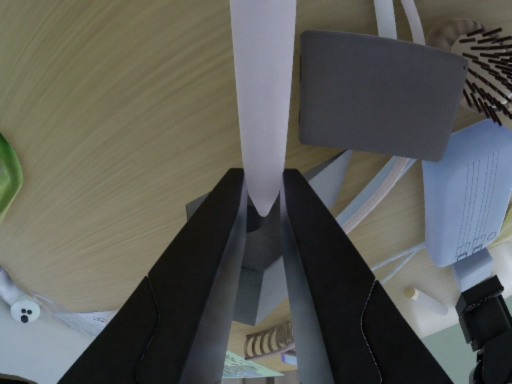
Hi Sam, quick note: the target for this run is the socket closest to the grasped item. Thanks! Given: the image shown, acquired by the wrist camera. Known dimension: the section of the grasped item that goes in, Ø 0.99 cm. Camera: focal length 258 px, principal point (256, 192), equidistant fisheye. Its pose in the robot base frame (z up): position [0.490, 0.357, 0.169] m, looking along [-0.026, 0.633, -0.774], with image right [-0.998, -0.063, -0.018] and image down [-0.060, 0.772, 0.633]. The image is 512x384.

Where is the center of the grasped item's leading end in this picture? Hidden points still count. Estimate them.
(263, 212)
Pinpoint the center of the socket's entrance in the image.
(244, 218)
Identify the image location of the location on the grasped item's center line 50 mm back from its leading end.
(264, 58)
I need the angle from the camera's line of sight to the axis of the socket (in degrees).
45°
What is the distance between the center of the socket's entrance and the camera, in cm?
8.2 cm
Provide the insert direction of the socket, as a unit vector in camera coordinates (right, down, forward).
[-0.06, 0.77, 0.63]
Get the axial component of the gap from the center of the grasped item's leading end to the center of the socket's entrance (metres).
0.0023 m
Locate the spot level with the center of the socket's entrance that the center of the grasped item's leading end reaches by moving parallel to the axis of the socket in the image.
(262, 217)
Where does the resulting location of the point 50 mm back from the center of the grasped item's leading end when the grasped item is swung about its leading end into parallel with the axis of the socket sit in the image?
(281, 41)
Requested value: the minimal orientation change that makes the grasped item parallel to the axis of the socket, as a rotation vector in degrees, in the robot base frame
[15, 0, -4]
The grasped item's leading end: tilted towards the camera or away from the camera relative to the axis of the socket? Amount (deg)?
Away, 15°
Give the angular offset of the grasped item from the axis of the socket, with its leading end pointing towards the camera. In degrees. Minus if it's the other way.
-15
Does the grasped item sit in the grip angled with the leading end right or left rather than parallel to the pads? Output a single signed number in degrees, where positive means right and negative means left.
-1
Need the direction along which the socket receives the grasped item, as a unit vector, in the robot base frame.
[0.00, 1.00, 0.00]
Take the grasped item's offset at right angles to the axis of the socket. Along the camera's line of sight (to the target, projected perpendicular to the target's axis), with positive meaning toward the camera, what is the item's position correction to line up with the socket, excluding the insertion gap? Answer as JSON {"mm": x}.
{"mm": 0.8}
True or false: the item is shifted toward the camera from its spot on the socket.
False
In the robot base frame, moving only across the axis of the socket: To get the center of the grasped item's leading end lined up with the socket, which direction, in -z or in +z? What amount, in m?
+z, 0.0006 m
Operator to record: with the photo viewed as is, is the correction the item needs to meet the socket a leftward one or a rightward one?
Leftward
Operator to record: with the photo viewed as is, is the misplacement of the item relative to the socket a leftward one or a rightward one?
Rightward
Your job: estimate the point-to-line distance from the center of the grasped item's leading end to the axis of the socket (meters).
0.0057 m
